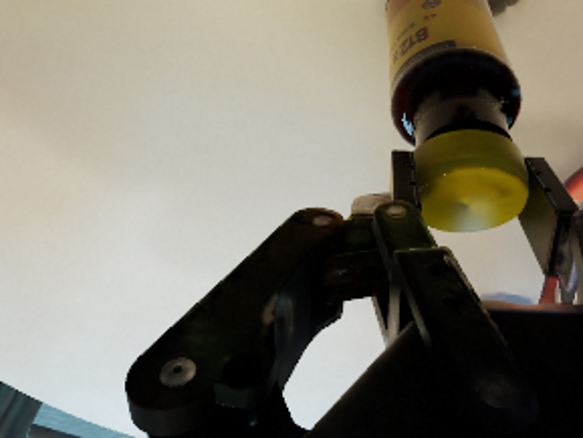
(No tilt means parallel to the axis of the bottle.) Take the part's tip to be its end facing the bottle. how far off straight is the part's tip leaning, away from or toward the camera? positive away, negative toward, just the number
-7°
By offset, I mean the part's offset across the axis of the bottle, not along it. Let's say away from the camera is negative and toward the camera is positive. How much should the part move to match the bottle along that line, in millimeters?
+2.9 mm
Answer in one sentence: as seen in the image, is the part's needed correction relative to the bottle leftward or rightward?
Its needed correction is rightward.
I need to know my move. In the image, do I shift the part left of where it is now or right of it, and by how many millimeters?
Right of it, 1.5 mm
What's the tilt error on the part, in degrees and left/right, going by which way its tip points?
2° right
